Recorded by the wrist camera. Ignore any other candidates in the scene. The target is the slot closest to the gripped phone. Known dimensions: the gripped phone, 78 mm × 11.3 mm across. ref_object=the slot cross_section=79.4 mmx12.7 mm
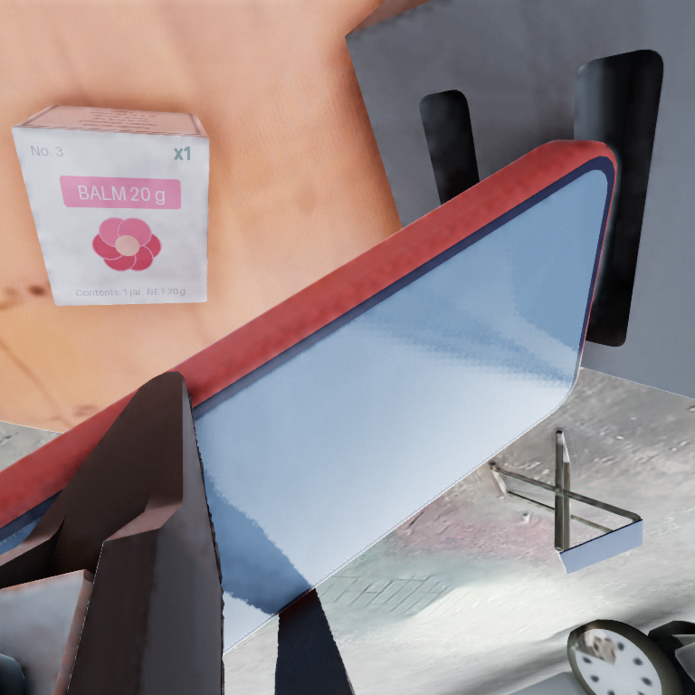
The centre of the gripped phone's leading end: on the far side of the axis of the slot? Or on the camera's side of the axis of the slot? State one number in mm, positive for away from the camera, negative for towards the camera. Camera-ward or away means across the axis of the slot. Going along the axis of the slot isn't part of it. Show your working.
Leading end at (575, 284), slot at (604, 235)
Gap along the axis ≈ 7.5 mm
Pushed straight in, it lands at (590, 265)
Its miss has a component of 33.9 px away from the camera
Scale that way ≈ 3.46 px/mm
Offset = 33.9 / 3.46 = 9.8 mm
Answer: 9.8
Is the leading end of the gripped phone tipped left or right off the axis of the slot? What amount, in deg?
Right, 14 deg
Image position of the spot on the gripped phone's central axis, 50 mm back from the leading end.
(420, 390)
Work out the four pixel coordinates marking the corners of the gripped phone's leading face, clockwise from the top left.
(569, 149), (626, 150), (579, 384), (544, 367)
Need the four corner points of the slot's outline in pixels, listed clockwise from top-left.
(574, 63), (667, 43), (624, 349), (571, 337)
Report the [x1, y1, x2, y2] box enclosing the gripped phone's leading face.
[544, 149, 626, 384]
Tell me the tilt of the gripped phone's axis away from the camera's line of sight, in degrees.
45 deg
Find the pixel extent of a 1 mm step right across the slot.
5.1
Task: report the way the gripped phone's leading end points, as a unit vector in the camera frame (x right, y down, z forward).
[0.84, -0.52, 0.14]
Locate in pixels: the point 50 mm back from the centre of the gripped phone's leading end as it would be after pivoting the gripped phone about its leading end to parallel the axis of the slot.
(463, 433)
